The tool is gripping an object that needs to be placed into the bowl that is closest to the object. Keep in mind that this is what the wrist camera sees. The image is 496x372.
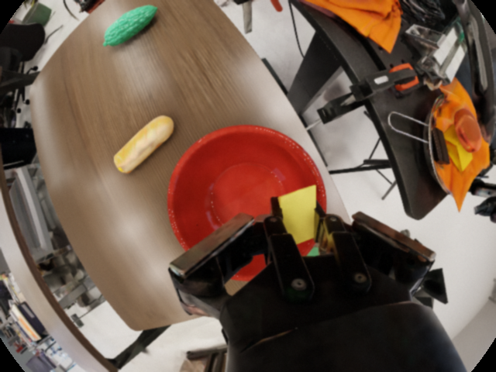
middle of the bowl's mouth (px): [244, 210]
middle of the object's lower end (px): [289, 214]
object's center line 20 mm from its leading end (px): [293, 216]
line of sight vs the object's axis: 10 deg
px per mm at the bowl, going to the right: 1.1
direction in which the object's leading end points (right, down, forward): [0.05, 0.07, 1.00]
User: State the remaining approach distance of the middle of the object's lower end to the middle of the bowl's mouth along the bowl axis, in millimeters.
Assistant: Unclear from nearly end-on: about 0 to 10 mm. A side view would help.
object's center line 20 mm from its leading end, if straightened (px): [293, 220]
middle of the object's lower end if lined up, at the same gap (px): [243, 212]
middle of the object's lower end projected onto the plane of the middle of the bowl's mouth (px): [288, 212]
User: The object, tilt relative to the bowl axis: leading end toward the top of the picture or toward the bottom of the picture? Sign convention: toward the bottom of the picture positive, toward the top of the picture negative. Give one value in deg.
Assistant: +11
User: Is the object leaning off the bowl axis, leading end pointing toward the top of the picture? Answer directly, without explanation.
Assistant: no
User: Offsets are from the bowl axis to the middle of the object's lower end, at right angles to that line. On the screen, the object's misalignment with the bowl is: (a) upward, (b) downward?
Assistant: (b) downward
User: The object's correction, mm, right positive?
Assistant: -42 mm
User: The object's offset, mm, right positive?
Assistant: 42 mm
